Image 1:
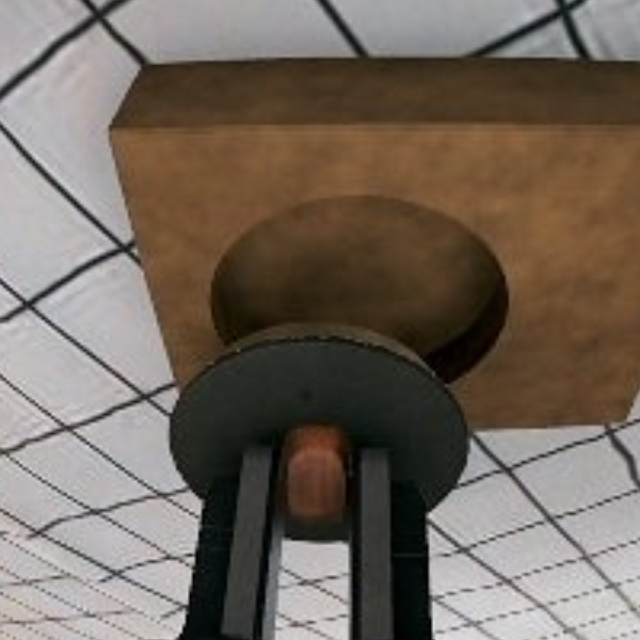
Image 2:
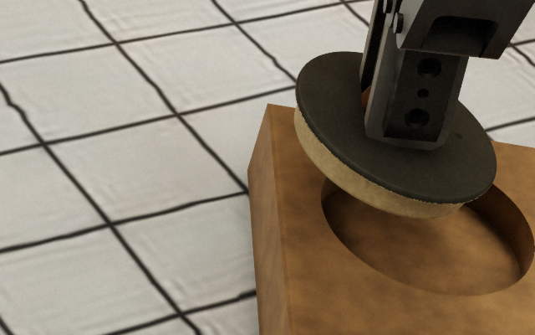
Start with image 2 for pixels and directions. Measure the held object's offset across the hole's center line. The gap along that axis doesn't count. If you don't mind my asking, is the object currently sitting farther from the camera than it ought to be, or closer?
farther
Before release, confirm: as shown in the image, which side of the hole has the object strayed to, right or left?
Left
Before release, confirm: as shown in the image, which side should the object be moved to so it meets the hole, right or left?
Right
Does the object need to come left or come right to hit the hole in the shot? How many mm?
Right, 18.6 mm
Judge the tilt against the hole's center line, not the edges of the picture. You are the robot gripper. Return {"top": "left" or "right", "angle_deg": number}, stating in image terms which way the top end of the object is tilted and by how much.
{"top": "right", "angle_deg": 9}
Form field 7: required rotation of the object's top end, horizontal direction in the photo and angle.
Left, 9°
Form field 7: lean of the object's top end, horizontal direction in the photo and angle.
Right, 9°
